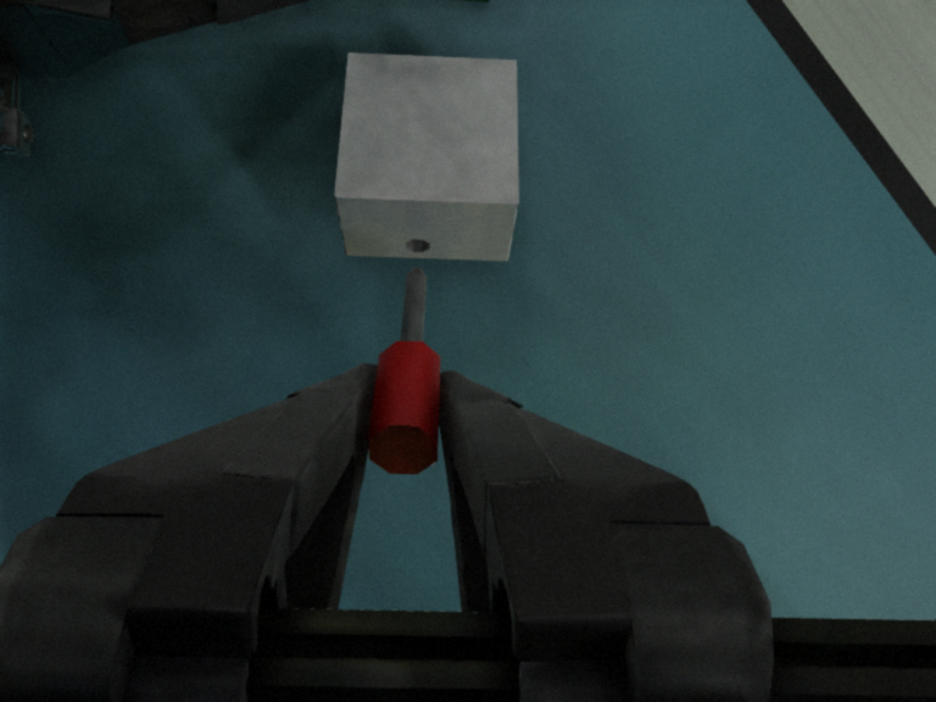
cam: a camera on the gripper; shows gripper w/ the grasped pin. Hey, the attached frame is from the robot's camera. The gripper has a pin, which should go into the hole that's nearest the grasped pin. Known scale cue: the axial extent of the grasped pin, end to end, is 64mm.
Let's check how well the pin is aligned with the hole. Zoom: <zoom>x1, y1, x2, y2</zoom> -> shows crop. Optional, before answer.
<zoom>280, 180, 540, 440</zoom>
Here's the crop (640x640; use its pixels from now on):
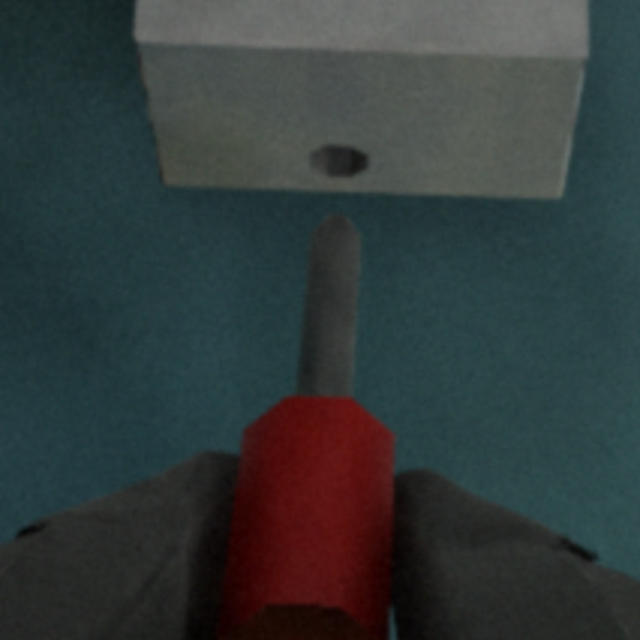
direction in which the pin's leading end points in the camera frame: [-0.01, -0.61, 0.79]
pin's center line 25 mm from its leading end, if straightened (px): (326, 447)
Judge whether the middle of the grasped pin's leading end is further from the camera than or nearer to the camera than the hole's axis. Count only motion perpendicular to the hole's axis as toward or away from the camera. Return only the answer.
nearer
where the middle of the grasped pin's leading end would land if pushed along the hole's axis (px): (341, 126)
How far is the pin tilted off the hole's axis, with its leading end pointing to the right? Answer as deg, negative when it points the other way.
+1
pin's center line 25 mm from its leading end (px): (326, 366)
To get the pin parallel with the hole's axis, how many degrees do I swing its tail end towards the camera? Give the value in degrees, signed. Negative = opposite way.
-29
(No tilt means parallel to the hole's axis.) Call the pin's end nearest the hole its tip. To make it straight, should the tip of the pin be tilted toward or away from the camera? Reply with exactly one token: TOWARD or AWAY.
TOWARD
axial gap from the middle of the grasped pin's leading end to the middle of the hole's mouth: 11.4 mm
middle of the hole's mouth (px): (338, 161)
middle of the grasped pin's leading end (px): (336, 222)
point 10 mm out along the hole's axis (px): (334, 242)
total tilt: 29°
